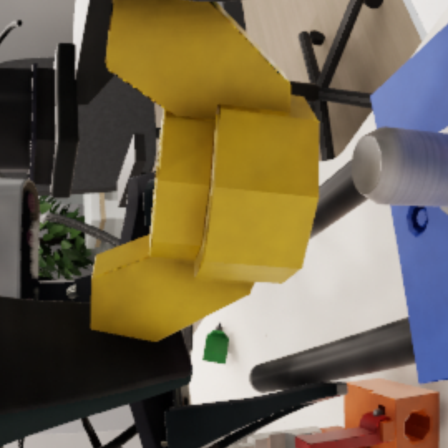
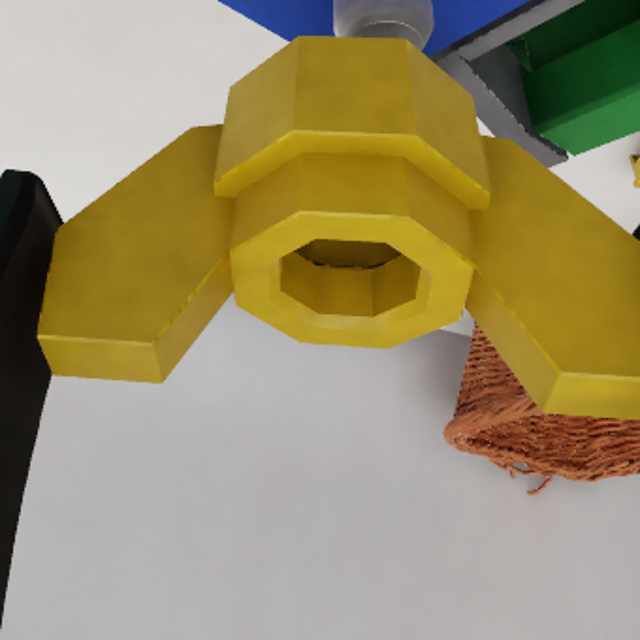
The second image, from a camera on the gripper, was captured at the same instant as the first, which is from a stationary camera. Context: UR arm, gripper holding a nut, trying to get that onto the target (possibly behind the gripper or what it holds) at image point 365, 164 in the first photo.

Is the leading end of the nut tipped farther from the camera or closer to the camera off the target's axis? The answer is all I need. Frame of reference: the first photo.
Closer
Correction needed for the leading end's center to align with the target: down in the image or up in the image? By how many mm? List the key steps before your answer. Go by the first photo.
Leading end at [295, 190], target at [365, 164]
Gap along the axis ≈ 14.0 mm
Pushed straight on, it lands at [358, 193]
Its miss has a component of 29.3 px down in the image
Scale that way ≈ 4.94 px/mm
Offset = 29.3 / 4.94 = 5.9 mm
Answer: Up, 5.9 mm
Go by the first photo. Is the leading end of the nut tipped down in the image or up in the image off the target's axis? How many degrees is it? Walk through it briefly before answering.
Leading end at [295, 190]
30 mm back along its center line: [140, 175]
If it were straight, that would be at [142, 185]
The difference has a component of 10.0 px up in the image
At about 5.49 px/mm, that's 10.0 / 5.49 = 1.8 mm
Its back end leans asin(1.8 / 30) = 3° that way, so its leading end points down in the image
Answer: Down, 3°
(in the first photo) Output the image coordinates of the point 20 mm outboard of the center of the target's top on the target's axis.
[273, 158]
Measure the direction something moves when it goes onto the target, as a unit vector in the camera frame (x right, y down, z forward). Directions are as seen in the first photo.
[0.90, 0.02, 0.43]
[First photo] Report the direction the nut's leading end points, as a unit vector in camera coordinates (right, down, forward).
[0.96, 0.09, 0.25]
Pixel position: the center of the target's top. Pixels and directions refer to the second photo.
[385, 46]
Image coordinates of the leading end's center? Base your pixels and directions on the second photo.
[346, 123]
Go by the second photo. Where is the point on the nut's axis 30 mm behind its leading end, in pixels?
[348, 311]
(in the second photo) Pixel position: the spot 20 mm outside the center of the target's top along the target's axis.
[393, 158]
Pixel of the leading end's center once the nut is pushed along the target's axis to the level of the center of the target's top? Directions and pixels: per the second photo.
[344, 47]
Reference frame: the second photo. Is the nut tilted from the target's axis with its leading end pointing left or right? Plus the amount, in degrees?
0°
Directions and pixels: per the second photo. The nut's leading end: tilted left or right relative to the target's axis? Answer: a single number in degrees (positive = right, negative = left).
0
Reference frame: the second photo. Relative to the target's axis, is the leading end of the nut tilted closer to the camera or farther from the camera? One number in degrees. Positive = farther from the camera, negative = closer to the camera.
+12
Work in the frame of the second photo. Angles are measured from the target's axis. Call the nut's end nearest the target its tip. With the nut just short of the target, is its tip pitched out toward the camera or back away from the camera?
Back away from the camera
